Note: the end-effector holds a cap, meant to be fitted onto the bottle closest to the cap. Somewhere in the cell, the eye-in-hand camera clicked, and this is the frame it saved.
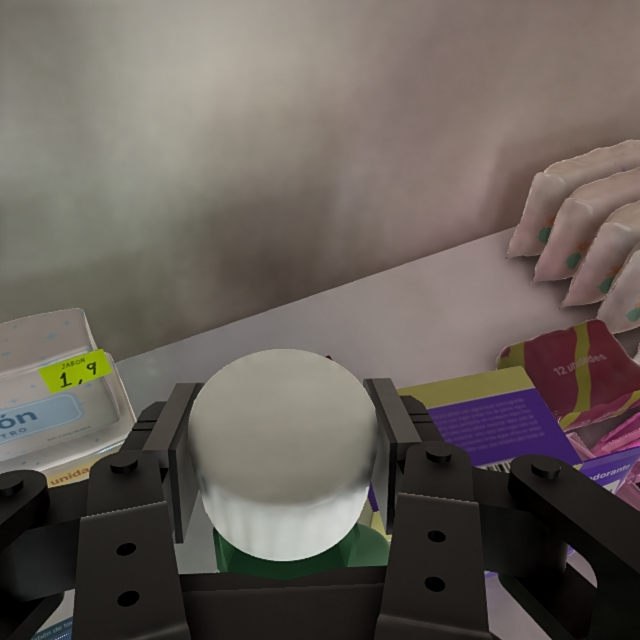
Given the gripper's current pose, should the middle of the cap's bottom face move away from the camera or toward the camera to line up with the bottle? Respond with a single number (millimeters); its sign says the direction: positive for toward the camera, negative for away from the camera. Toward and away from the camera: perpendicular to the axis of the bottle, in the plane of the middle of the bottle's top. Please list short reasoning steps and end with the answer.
Bottom at (285, 480), bottle at (286, 533)
Gap along the axis ≈ 4.1 mm
Pushed straight on, it lands at (285, 487)
Its miss has a component of 46.2 px away from the camera
Scale that way ≈ 3.68 px/mm
Offset = 46.2 / 3.68 = 12.6 mm
Final answer: +12.6
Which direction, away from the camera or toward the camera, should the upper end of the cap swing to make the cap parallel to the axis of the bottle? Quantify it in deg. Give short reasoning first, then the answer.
Bottom at (285, 480)
30 mm back along its center line: (285, 426)
If it were straight, that would be at (284, 418)
The difference has a component of 7.8 px toward the camera
At about 3.85 px/mm, that's 7.8 / 3.85 = 2.0 mm
Its upper end leans asin(2.0 / 30) = 4° that way, so its bottom points away from the camera
Final answer: away, 4°
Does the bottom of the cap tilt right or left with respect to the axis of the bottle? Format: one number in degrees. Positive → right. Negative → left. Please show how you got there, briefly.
Bottom at (285, 480)
30 mm back along its center line: (285, 426)
If it were straight, that would be at (284, 418)
The difference has a component of 0.3 px right
At about 4.47 px/mm, that's 0.3 / 4.47 = 0.1 mm
Its upper end leans asin(0.1 / 30) = 0° that way
Final answer: 0
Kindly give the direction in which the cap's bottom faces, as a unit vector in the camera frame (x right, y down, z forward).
[-0.05, 0.62, 0.78]
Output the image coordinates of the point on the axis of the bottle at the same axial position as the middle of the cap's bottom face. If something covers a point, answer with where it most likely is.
(286, 527)
